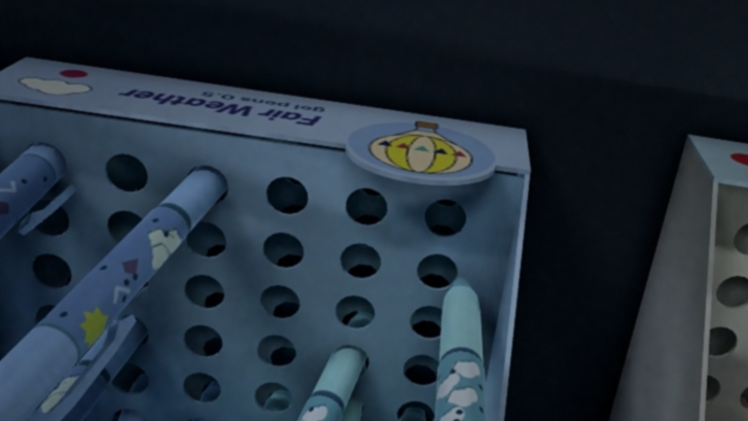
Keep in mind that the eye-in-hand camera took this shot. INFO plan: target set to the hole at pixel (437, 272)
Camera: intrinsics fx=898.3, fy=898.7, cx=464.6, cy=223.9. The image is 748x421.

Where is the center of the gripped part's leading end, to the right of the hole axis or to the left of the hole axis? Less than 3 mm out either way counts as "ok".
right

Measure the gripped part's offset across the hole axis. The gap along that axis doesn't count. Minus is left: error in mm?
7 mm

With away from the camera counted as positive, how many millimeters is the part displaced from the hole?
2 mm

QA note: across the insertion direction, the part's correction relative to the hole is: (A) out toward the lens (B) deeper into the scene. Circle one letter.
A

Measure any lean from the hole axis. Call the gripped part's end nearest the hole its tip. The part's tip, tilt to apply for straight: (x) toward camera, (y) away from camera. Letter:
x

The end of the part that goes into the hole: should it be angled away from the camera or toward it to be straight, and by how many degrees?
Toward the camera, 5°

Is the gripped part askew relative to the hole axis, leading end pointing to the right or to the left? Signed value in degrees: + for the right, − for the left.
0
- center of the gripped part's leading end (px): (461, 280)
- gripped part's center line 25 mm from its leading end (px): (461, 319)
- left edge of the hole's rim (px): (416, 271)
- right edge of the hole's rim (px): (457, 272)
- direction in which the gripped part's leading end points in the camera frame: [-0.01, -0.34, 0.94]
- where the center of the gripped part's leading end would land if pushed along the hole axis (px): (461, 278)
